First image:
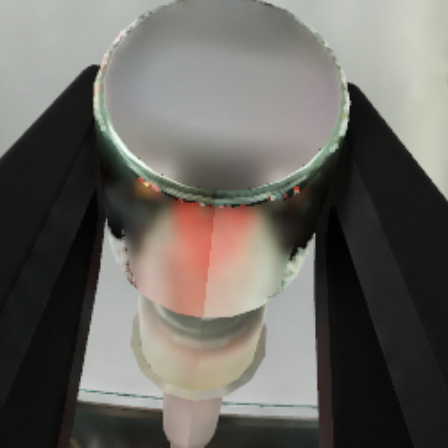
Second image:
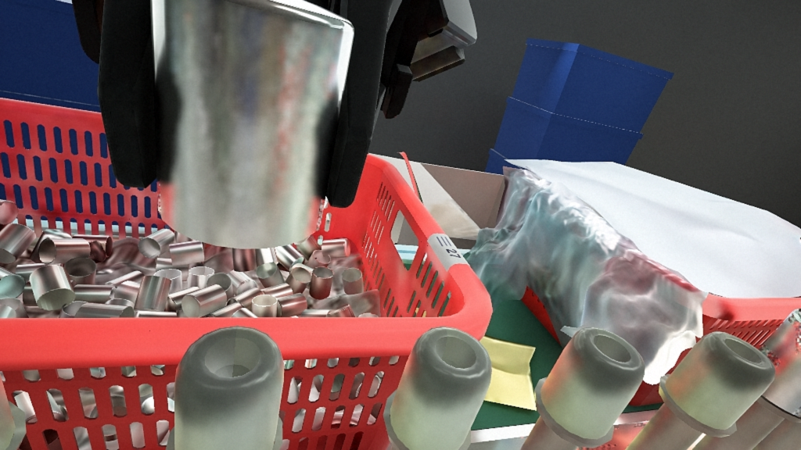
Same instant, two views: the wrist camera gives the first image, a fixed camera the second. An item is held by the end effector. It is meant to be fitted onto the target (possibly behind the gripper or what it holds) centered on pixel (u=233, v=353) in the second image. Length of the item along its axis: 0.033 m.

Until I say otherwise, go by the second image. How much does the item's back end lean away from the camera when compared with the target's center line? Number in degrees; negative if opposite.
-2
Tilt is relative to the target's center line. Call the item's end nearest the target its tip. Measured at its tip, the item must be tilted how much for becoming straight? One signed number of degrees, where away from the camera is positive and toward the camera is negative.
-2°
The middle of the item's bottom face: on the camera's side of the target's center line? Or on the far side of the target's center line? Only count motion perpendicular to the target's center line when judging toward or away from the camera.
far side
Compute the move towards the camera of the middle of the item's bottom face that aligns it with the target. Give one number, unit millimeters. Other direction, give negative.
2
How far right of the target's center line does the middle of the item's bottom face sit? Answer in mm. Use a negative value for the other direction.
0
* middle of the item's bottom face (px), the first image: (209, 224)
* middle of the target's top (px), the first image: (204, 289)
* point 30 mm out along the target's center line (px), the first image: (213, 214)
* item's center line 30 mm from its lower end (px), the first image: (222, 99)
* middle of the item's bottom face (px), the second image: (246, 207)
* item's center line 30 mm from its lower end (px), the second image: (261, 13)
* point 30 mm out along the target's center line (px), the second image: (242, 221)
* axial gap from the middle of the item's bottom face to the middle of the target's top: 31 mm
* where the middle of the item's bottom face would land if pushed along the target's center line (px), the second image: (236, 345)
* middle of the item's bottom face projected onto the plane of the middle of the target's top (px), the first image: (200, 302)
